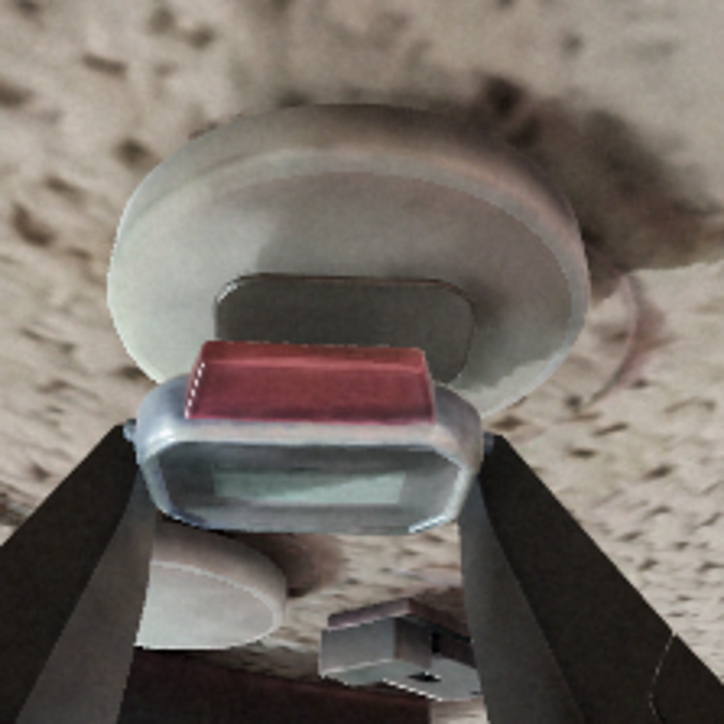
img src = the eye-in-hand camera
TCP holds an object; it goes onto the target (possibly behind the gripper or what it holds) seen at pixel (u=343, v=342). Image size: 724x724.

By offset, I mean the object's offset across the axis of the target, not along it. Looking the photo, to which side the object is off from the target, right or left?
Left
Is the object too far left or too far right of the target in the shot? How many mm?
Left, 3.5 mm
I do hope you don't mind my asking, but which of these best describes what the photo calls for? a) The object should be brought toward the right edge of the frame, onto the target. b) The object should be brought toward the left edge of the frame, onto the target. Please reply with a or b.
a
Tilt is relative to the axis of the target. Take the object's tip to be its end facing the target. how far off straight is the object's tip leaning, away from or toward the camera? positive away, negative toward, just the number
-5°
